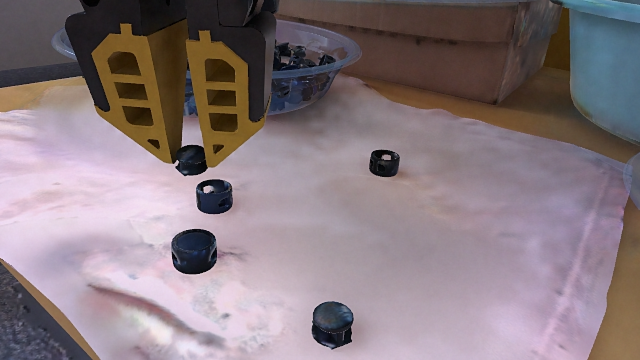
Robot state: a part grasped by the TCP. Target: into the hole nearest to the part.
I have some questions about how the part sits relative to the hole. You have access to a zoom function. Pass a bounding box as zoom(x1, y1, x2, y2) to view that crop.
zoom(150, 100, 260, 210)
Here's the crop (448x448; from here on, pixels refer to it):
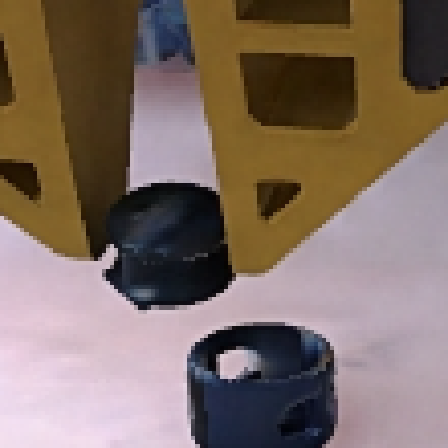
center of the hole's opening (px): (261, 352)
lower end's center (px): (175, 272)
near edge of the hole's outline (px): (263, 380)
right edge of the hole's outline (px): (322, 349)
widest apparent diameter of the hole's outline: 122 px
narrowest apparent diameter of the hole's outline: 54 px
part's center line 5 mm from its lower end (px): (170, 234)
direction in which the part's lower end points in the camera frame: [-0.07, 0.78, 0.62]
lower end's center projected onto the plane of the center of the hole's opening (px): (180, 363)
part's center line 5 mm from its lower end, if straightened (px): (172, 230)
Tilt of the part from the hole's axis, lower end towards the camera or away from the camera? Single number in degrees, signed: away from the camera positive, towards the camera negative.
+11
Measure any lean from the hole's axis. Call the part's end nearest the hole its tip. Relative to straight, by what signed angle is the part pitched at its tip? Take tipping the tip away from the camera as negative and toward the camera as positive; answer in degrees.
-11°
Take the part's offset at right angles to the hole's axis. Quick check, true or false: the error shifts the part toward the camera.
True
